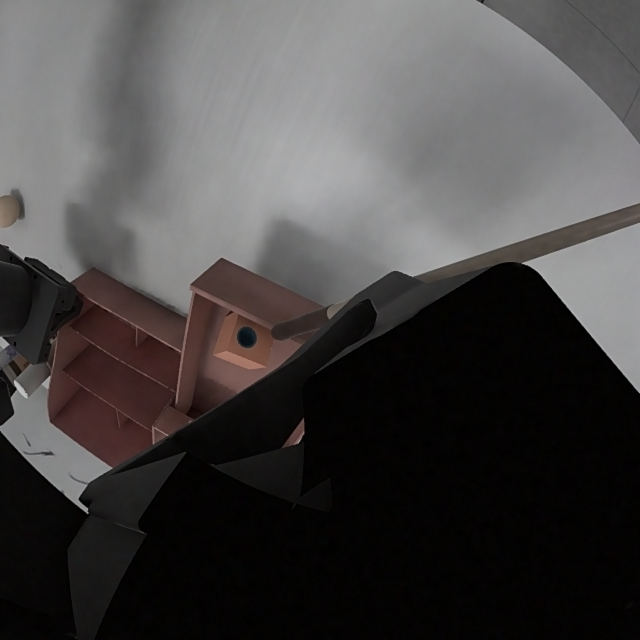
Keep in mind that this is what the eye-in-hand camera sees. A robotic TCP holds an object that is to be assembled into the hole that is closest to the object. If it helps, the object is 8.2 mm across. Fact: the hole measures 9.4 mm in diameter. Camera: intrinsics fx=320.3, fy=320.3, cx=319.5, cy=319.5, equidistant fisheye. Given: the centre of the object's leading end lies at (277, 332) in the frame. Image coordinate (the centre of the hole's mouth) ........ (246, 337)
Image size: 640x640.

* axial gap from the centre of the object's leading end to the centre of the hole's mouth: 26.6 mm

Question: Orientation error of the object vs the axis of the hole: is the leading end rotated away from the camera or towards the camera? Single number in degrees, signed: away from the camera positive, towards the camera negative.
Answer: +5
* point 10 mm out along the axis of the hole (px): (255, 334)

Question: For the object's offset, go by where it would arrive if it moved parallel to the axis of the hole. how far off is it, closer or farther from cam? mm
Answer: farther, 2.8 mm
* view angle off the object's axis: 26°
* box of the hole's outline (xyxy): [238, 328, 255, 346]
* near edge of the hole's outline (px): (238, 340)
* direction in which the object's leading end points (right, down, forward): [-0.53, 0.17, 0.83]
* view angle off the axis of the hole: 25°
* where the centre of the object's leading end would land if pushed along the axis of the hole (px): (252, 340)

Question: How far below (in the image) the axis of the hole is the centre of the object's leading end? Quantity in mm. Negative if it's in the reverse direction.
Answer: +2.5
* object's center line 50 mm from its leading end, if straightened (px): (352, 309)
